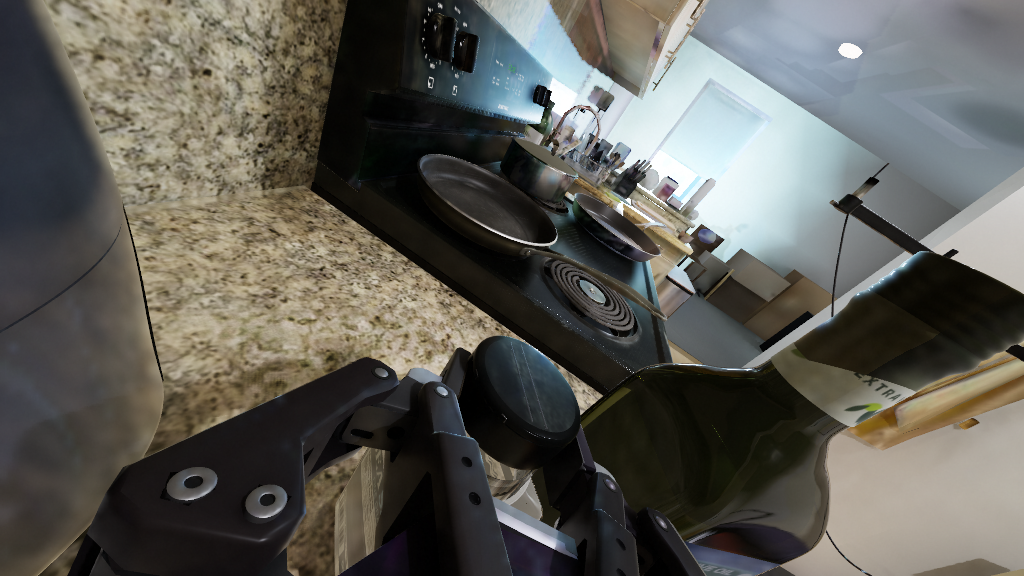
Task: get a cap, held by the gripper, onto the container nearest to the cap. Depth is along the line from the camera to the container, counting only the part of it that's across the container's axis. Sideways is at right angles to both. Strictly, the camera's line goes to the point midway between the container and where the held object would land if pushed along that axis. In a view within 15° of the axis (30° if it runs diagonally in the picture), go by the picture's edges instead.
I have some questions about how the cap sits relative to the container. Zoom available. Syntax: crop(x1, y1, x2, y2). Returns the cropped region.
crop(340, 320, 580, 560)
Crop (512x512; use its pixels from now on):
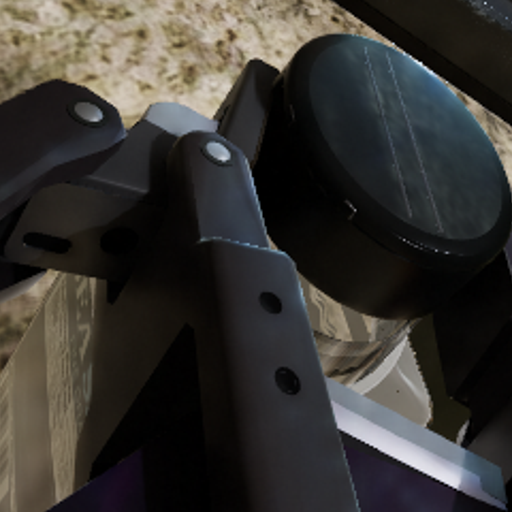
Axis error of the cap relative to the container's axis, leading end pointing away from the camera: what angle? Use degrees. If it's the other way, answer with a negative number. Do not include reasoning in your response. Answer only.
-9
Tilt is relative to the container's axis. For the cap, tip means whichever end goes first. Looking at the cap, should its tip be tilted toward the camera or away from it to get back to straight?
away
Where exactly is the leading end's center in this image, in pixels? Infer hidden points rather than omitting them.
(354, 189)
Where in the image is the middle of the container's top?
(341, 227)
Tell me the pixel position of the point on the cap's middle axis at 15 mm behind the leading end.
(395, 144)
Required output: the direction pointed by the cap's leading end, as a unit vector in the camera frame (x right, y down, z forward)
[-0.56, 0.74, 0.36]
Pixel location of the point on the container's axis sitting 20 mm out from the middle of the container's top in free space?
(387, 177)
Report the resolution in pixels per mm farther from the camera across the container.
3.7
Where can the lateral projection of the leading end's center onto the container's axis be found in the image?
(367, 199)
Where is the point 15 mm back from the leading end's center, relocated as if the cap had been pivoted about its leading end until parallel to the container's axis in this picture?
(389, 149)
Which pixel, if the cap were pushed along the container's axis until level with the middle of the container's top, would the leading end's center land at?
(329, 218)
